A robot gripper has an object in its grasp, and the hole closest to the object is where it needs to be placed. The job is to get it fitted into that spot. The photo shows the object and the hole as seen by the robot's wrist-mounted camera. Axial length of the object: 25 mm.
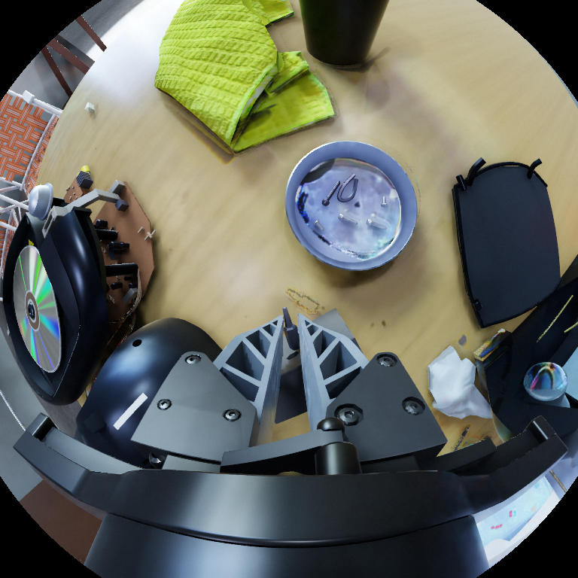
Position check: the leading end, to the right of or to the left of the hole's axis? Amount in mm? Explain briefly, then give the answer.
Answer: Leading end at (296, 347), hole at (292, 355)
Gap along the axis ≈ 2.4 mm
Pushed straight in, it lands at (298, 351)
Its miss has a component of 7.3 px to the right
Scale that way ≈ 1.85 px/mm
Offset = 7.3 / 1.85 = 3.9 mm
Final answer: 3.9 mm right
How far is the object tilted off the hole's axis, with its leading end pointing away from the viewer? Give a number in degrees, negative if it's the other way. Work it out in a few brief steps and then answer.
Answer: If it were straight, the object would be seen about 73° from end-on
It's seen about 58° from end-on
Its tail end leans 73 - 58 = 15° toward the viewer, so its leading end points away from the viewer
Final answer: +15
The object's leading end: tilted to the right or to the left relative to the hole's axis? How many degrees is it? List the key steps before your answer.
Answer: Leading end at (296, 347)
20 mm back along its center line: (285, 315)
If it were straight, that would be at (277, 316)
The difference has a component of 7.3 px to the right
At about 1.94 px/mm, that's 7.3 / 1.94 = 3.8 mm
Its tail end leans asin(3.8 / 20) = 11° that way, so its leading end points to the left
Final answer: 11° left
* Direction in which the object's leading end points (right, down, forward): [0.28, 0.91, 0.31]
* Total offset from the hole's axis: 4.2 mm
